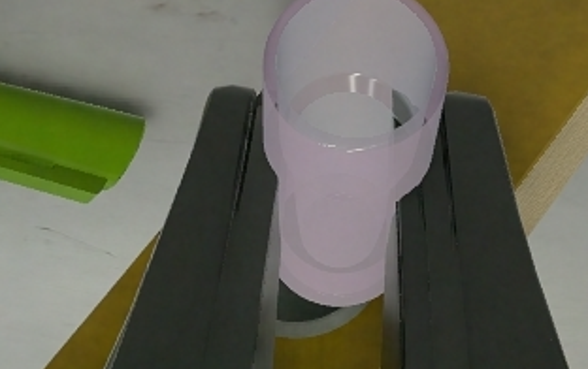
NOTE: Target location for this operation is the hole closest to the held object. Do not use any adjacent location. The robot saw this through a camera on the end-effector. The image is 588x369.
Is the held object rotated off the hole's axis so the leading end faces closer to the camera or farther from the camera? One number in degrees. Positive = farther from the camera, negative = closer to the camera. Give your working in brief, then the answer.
If it were straight, the held object would be seen about 18° from end-on
It's seen about 16° from end-on
Its back end leans 18 - 16 = 2° closer to the camera, so its leading end points farther from the camera
So: 2
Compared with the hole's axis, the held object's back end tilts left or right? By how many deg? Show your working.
Leading end at x=338, y=233
30 mm back along its center line: x=350, y=116
If it were straight, that would be at x=341, y=99
The difference has a component of 8.2 px right
At about 14.55 px/mm, that's 8.2 / 14.55 = 0.6 mm
Its back end leans asin(0.6 / 30) = 1° that way, so its leading end points left
So: Right, 1 deg
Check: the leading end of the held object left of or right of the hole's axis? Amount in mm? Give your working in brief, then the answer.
Leading end at x=338, y=233, hole at x=295, y=248
Gap along the axis ≈ 5.5 mm
Pushed straight in, it lands at x=338, y=252
Its miss has a component of 42.3 px right
Scale that way ≈ 10.9 px/mm
Offset = 42.3 / 10.9 = 3.9 mm
So: Right, 3.9 mm
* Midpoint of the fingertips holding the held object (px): x=345, y=215
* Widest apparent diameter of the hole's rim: 151 px
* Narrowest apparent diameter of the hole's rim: 143 px
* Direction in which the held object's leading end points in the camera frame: [0.00, 0.36, 0.93]
